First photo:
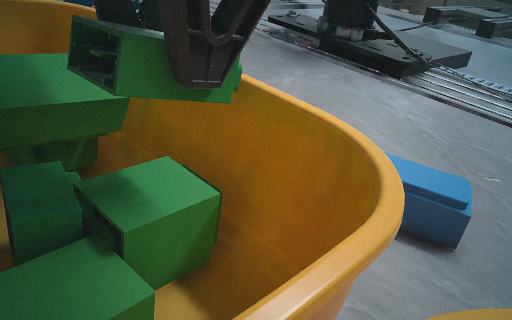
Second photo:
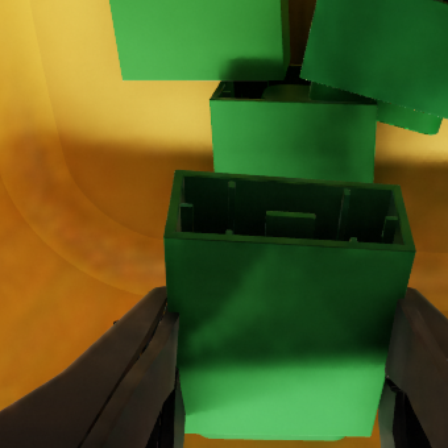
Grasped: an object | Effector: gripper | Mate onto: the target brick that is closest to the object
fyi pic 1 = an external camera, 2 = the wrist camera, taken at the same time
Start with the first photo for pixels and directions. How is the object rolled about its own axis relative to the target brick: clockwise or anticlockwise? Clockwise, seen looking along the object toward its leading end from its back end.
clockwise
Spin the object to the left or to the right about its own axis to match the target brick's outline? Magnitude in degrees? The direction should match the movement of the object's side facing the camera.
5.2° right
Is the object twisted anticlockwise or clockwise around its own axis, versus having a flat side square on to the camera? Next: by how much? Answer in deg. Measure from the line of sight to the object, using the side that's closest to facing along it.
31.0° anticlockwise
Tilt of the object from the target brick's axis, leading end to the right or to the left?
left
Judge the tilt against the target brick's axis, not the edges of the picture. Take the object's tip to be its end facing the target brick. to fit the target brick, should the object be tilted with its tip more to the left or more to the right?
right
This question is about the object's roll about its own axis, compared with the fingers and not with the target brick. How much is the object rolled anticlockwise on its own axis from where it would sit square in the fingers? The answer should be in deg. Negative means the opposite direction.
-2.1
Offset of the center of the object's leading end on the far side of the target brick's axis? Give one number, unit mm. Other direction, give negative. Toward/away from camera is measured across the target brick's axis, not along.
-0.3
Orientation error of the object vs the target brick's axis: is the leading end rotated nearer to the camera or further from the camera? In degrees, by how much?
10.6° nearer
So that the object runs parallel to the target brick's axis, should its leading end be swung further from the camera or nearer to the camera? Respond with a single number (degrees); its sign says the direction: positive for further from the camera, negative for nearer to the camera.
10.6
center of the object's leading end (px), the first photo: (150, 87)
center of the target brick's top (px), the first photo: (148, 188)
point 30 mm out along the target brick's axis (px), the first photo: (151, 107)
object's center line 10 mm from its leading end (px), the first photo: (155, 54)
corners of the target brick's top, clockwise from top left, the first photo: (71, 183), (167, 155), (221, 193), (123, 233)
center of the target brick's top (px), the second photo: (294, 198)
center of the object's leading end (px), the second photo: (281, 281)
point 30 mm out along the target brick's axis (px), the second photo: (283, 266)
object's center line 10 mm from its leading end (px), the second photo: (282, 324)
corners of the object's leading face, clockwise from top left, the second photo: (174, 168), (400, 184), (362, 367), (182, 362)
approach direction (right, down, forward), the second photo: [0.00, -0.55, 0.84]
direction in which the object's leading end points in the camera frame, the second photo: [-0.08, -0.70, 0.71]
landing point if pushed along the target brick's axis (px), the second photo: (294, 195)
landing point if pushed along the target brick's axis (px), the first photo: (146, 188)
